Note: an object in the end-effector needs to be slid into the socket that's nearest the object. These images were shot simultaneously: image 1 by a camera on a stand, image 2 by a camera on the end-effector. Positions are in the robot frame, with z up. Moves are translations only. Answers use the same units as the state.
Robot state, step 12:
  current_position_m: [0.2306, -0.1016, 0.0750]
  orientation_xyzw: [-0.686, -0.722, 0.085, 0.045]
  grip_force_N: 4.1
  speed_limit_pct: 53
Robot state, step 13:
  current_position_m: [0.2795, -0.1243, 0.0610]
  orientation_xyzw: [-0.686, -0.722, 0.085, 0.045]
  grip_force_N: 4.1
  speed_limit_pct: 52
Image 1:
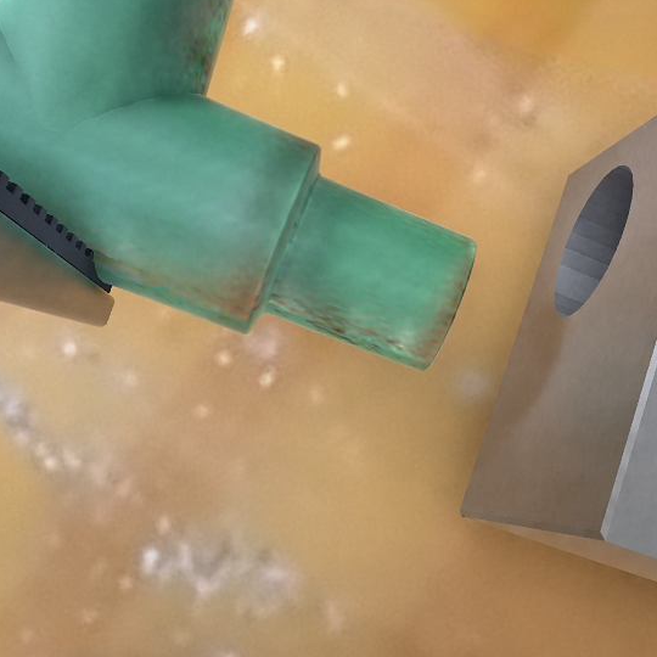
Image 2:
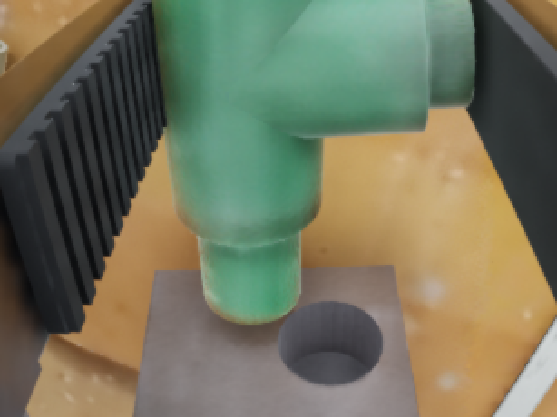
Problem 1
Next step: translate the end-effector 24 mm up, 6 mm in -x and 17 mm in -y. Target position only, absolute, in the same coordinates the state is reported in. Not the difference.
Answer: [0.2735, -0.1413, 0.0850]

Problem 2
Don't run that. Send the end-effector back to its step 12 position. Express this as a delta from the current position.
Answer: [-0.0489, 0.0227, 0.0140]
